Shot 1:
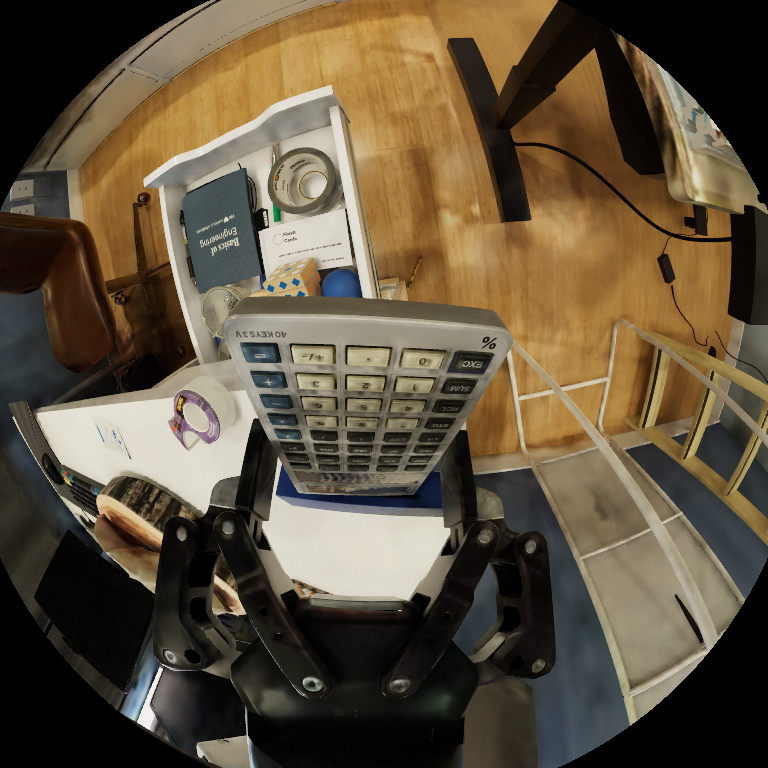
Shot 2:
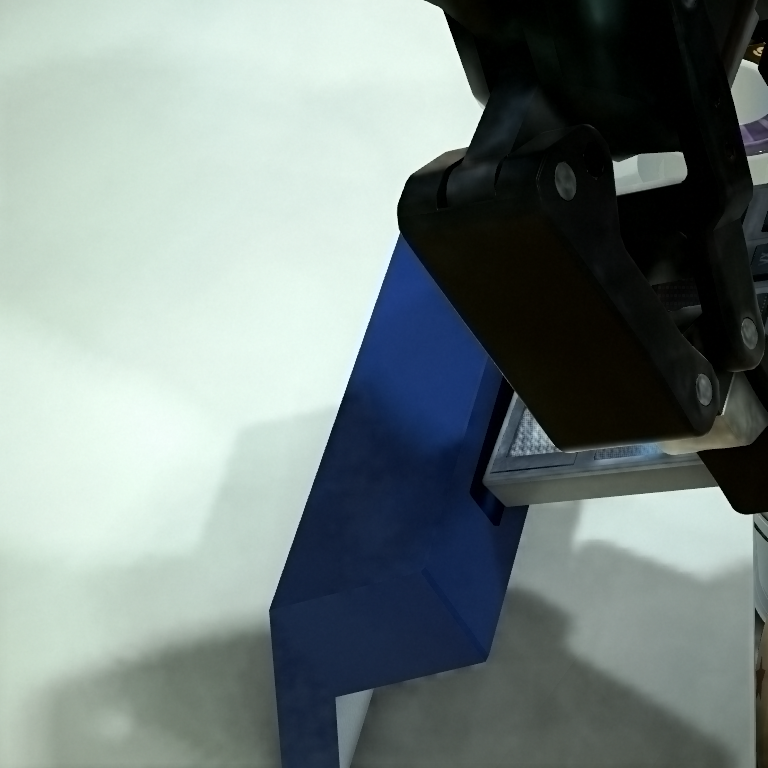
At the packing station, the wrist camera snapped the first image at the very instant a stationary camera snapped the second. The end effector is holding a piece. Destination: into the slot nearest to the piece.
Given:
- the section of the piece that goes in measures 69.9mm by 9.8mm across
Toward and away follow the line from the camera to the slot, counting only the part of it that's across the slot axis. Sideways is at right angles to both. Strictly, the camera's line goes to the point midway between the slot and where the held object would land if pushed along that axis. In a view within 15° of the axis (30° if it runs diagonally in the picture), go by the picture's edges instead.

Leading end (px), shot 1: (356, 488)
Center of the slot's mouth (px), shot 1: (364, 487)
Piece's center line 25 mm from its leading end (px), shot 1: (357, 475)
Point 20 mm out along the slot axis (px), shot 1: (360, 478)
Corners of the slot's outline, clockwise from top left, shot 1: (311, 474), (422, 481), (421, 498), (308, 490)
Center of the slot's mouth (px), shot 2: (518, 387)
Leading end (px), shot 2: (541, 358)
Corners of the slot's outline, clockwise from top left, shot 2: (538, 253), (563, 292), (497, 533), (469, 492)
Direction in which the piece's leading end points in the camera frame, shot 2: [-0.82, 0.11, 0.57]
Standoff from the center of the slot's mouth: 5.5 mm
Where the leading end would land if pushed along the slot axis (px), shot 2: (517, 365)
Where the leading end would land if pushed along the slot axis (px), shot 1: (357, 490)
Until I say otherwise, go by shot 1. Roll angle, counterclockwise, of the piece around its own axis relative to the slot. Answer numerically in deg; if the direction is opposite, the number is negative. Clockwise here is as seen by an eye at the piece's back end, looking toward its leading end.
+6
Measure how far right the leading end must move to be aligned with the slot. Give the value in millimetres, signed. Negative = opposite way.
+4.8
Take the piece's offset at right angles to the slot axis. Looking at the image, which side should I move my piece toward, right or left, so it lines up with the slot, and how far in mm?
Right, 4.8 mm
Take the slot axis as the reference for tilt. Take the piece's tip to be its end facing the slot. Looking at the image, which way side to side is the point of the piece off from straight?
Left
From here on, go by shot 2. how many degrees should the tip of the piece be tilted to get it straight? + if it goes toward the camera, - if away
+6°
